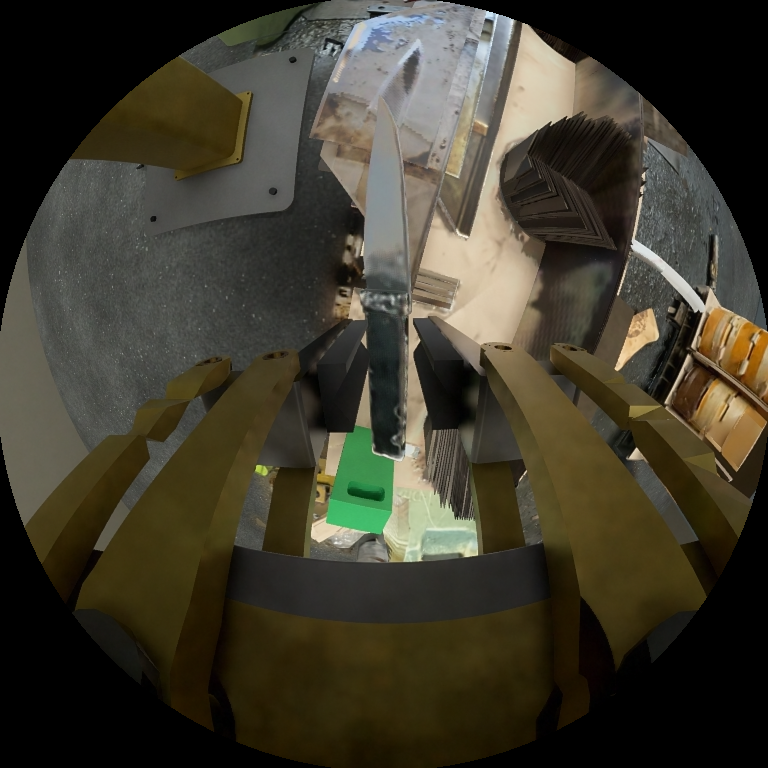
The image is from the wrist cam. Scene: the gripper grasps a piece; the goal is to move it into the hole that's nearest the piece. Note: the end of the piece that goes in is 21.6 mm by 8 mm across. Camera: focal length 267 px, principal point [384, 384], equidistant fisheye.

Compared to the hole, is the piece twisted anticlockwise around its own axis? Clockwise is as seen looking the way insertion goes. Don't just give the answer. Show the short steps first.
Across its leading end, its midline runs from [374, 451] to [403, 460]
Matched to the hole, that would run from [372, 455] to [405, 456]
So it's rolled about 24° clockwise
So: No
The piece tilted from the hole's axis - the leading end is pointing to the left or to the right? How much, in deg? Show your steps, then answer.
Leading end at [388, 455]
50 mm back along its center line: [387, 387]
If it were straight, that would be at [411, 391]
The difference has a component of 24.4 px to the left
At about 1.86 px/mm, that's 24.4 / 1.86 = 13.1 mm
Its back end leans asin(13.1 / 50) = 15° that way, so its leading end points to the right
So: Right, 15°
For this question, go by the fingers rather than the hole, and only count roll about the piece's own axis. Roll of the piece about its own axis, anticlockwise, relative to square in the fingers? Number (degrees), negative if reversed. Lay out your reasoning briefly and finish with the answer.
Across its leading end, its midline runs from [374, 451] to [403, 460]
Square in the fingers, that would run from [372, 455] to [405, 455]
So it's rolled about 26° clockwise
So: -26
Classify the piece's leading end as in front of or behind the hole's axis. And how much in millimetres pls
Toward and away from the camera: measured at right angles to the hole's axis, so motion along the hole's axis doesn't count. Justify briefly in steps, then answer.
Leading end at [388, 455], hole at [366, 491]
Gap along the axis ≈ 36.4 mm
Pushed straight in, it lands at [376, 489]
Its miss has a component of 5.2 px away from the viewer
Scale that way ≈ 1.05 px/mm
Offset = 5.2 / 1.05 = 5.0 mm
So: Behind, 5.0 mm
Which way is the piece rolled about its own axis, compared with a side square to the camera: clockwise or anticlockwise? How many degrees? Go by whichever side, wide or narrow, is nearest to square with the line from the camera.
Clockwise, 27°
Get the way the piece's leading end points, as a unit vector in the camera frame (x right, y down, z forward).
[0.02, 0.88, 0.47]
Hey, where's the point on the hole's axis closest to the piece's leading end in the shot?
[377, 457]
